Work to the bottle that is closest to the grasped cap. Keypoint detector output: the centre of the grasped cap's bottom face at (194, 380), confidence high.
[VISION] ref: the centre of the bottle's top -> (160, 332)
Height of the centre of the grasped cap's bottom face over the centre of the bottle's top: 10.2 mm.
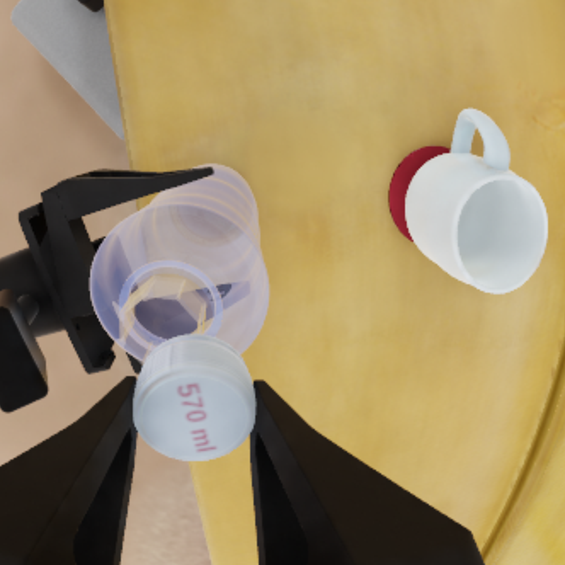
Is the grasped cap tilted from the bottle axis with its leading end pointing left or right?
Left

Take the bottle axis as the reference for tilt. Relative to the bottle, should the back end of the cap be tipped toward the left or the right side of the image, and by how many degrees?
Toward the left side, 5.7 degrees

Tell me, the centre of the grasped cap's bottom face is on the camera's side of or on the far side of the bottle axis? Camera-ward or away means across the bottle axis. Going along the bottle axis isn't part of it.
Far side

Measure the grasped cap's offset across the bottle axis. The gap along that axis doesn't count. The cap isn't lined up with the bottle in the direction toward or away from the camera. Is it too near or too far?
Too far

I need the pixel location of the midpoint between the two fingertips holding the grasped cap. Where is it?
(194, 395)

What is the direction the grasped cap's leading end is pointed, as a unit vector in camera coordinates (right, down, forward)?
[0.01, -0.37, 0.93]

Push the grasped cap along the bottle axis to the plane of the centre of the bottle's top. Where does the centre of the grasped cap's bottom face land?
(198, 363)

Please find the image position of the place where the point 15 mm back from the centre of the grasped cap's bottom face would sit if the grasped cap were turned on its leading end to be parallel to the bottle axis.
(188, 411)
